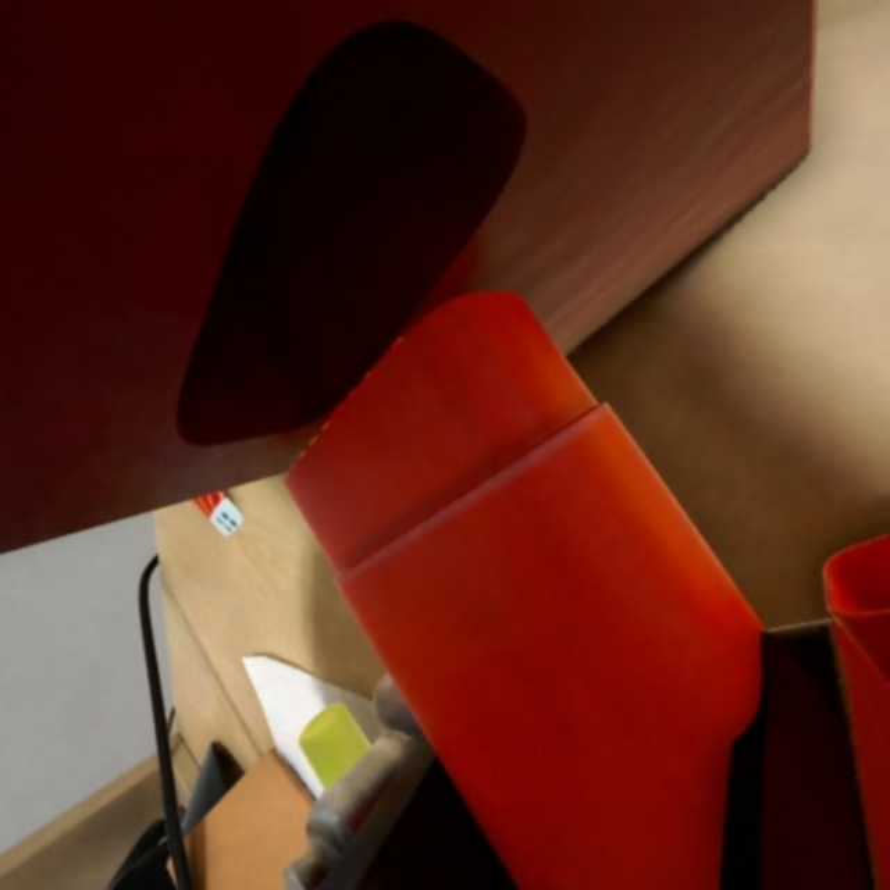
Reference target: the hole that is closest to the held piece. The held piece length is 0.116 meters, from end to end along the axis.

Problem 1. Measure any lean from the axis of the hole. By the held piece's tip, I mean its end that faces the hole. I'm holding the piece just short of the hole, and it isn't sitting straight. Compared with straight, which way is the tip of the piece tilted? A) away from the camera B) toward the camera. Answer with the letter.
B

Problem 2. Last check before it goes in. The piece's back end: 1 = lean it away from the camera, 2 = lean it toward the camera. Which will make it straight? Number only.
2

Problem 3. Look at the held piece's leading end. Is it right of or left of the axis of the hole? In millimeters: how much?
0.6 mm right

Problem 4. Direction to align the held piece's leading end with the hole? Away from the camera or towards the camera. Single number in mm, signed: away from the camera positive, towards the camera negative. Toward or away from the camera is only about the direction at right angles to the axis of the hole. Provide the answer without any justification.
-16.6

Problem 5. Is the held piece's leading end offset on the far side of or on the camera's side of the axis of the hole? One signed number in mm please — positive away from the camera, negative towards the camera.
+16.6

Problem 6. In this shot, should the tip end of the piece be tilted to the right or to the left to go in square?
It should be tilted to the right.

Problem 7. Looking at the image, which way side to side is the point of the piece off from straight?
Left

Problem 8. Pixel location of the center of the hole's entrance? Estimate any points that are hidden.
[329, 316]

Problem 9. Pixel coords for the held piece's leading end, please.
[387, 403]

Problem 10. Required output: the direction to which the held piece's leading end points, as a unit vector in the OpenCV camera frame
[-0.54, -0.83, 0.12]

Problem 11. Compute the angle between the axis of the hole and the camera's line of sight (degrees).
57

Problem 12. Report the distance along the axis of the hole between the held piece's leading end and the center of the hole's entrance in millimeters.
4.0 mm
